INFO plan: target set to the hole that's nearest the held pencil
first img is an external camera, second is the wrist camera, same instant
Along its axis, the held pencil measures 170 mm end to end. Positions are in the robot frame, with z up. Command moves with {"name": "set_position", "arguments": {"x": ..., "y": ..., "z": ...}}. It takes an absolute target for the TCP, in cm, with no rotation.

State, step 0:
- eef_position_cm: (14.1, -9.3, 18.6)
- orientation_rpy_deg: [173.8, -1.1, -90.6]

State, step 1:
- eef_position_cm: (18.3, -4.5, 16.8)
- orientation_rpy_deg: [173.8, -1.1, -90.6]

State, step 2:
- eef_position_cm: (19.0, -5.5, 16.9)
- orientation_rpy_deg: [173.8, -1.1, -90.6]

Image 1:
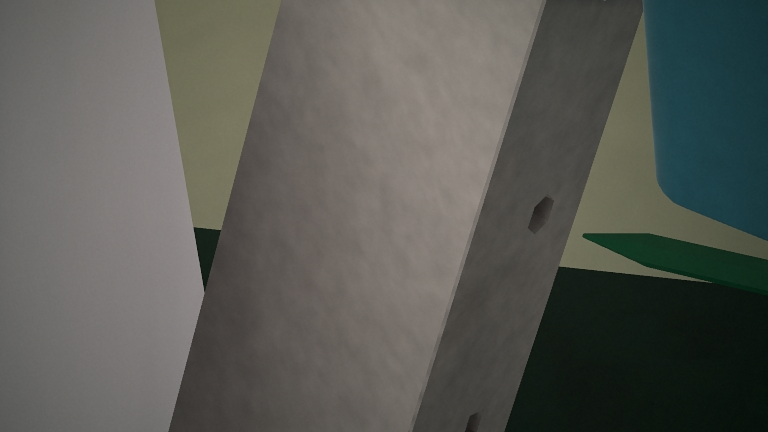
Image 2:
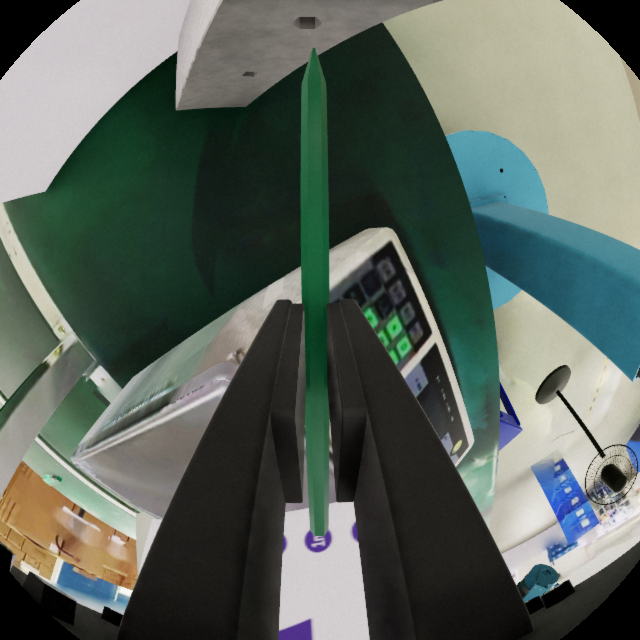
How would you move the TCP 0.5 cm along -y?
{"name": "set_position", "arguments": {"x": 19.0, "y": -6.0, "z": 16.9}}
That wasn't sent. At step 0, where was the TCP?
(14.1, -9.3, 18.6)
